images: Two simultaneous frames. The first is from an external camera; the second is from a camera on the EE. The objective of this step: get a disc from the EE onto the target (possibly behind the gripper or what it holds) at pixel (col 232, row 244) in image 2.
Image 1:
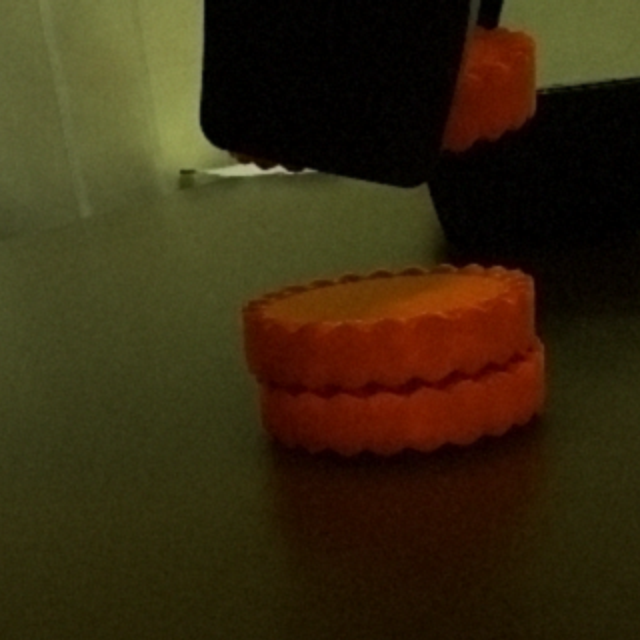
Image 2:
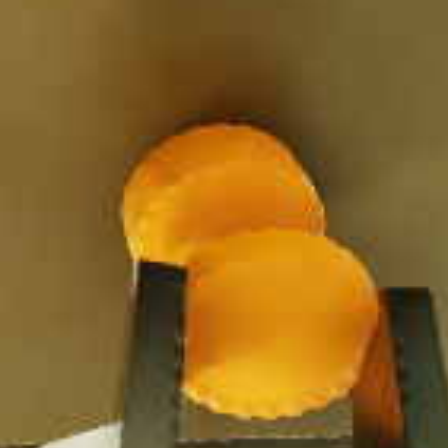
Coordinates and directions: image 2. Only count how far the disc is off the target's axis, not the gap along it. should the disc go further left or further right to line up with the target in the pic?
further left
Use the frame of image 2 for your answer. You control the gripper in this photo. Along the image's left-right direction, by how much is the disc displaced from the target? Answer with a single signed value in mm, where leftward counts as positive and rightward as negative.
-1.5 mm
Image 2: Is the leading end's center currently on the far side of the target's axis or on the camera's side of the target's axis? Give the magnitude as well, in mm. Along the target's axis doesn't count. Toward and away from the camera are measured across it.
Far side, 1.1 mm
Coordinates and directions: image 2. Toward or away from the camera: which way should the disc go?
Toward the camera
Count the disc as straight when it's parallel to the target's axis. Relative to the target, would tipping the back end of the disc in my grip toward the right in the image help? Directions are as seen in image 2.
Yes
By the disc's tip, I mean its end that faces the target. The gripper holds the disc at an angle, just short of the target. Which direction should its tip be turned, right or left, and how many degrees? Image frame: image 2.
Left, 10 degrees
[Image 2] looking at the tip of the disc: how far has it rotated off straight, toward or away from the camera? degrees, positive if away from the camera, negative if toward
+3°
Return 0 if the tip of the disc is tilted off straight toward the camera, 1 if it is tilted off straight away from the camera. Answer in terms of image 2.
1
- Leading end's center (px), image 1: (378, 129)
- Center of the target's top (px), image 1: (383, 291)
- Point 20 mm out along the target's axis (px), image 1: (369, 92)
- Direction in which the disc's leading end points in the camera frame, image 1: [0.14, 0.81, 0.56]
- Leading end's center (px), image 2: (268, 311)
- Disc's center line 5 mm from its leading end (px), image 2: (271, 335)
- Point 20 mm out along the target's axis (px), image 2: (263, 327)
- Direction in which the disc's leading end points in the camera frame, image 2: [-0.09, -0.54, 0.84]
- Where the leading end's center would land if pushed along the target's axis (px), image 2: (242, 245)
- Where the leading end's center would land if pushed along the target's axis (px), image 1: (389, 287)
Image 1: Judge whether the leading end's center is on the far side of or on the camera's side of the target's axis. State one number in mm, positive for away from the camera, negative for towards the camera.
1.8
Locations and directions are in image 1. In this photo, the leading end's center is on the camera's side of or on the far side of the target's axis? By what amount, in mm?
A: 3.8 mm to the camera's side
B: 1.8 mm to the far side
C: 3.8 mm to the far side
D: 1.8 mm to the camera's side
B
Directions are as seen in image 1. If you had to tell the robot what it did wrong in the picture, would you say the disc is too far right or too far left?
I'd say it's too far right.
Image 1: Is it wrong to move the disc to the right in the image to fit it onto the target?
Yes
